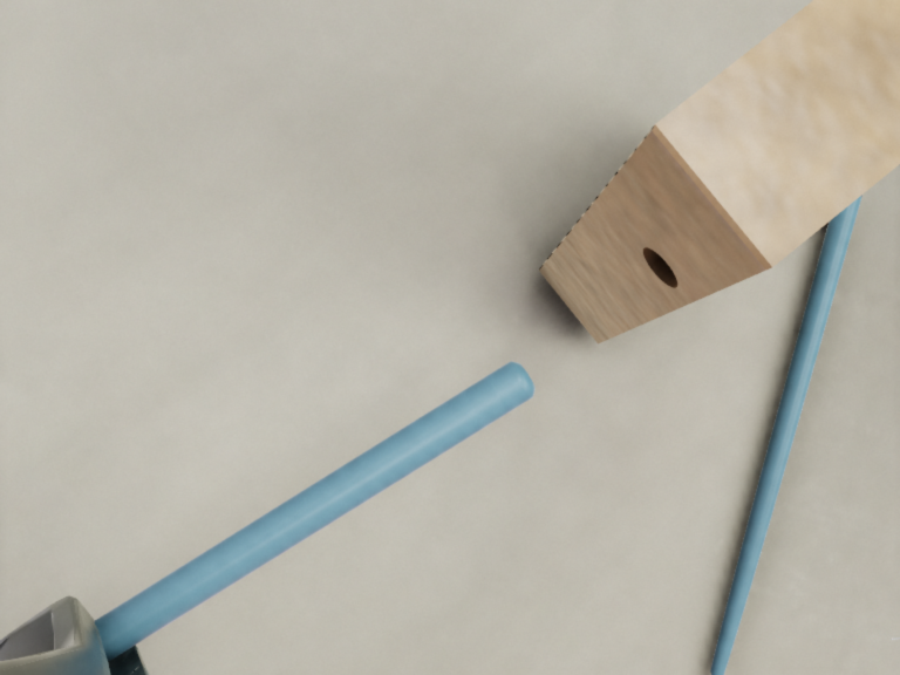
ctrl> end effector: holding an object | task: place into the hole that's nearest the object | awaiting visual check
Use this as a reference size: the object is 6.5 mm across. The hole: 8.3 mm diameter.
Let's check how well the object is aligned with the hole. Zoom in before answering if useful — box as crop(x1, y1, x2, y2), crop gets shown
crop(330, 140, 820, 630)
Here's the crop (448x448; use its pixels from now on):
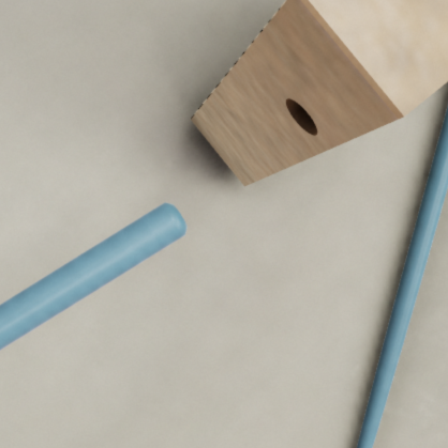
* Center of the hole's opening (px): [301, 117]
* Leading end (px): [179, 215]
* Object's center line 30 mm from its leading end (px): [27, 310]
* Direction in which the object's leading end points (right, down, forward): [0.85, -0.52, 0.09]
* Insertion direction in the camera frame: [0.78, -0.62, 0.09]
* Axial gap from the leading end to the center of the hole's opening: 29 mm
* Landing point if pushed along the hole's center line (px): [311, 110]
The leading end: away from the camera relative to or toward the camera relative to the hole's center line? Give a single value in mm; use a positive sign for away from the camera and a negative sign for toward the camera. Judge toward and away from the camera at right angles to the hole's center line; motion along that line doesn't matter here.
-7
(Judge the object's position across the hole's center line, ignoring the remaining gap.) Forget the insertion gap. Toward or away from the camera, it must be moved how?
Away from the camera
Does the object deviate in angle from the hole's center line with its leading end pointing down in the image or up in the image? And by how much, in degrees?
Down, 6.7°
